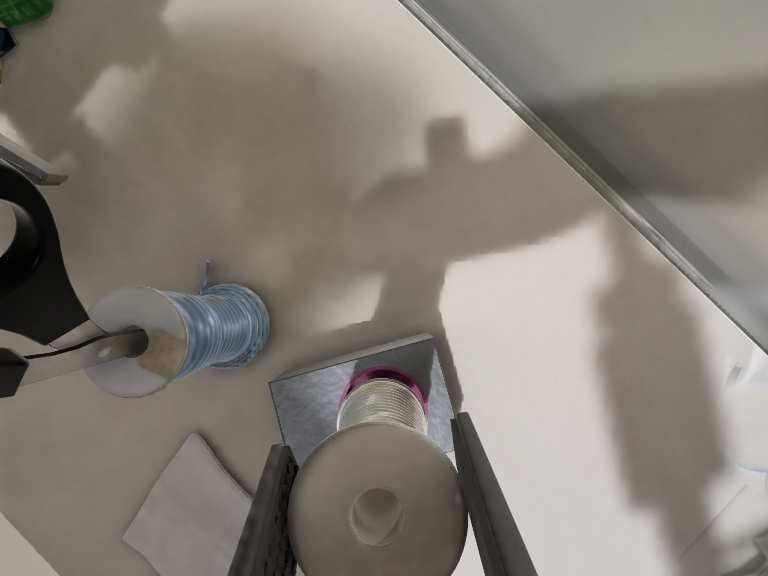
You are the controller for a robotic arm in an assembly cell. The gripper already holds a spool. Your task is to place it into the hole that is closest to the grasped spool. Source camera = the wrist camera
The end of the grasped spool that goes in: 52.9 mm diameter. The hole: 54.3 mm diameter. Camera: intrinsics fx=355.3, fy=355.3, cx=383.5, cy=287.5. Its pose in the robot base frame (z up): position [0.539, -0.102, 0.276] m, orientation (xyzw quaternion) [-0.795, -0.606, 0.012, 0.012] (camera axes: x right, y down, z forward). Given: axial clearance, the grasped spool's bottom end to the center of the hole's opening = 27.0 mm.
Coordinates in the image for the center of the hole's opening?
(383, 410)

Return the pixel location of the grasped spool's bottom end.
(382, 424)

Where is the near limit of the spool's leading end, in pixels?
(383, 377)

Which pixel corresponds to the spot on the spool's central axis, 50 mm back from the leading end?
(380, 453)

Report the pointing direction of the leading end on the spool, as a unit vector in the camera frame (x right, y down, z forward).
[0.01, 0.12, 0.99]

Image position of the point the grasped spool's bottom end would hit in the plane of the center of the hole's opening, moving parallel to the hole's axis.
(382, 409)

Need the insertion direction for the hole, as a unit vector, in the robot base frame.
[0.00, 0.00, -1.00]

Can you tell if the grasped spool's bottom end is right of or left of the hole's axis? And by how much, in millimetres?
left, 0.6 mm

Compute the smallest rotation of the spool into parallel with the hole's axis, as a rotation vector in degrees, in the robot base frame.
[1, 5, 0]

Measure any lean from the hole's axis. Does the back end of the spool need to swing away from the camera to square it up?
Yes

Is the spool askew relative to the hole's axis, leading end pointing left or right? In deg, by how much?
right, 0.3°

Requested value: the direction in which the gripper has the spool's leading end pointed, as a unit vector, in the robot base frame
[0.08, -0.02, -1.00]

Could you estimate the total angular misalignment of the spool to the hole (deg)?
4.9°
